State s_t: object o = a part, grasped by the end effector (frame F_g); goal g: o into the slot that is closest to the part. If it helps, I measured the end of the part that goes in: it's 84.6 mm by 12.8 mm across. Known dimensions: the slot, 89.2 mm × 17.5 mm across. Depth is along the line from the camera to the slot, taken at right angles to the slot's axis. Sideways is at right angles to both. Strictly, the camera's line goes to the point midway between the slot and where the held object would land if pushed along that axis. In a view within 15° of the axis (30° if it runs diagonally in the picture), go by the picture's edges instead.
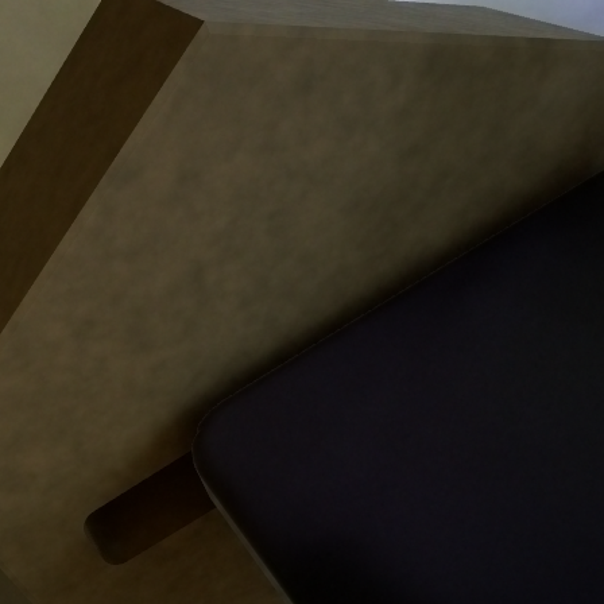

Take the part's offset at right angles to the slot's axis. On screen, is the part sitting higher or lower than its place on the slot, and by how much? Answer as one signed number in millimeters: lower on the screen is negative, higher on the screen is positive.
+21.3 mm
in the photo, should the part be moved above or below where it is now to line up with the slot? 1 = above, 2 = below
2
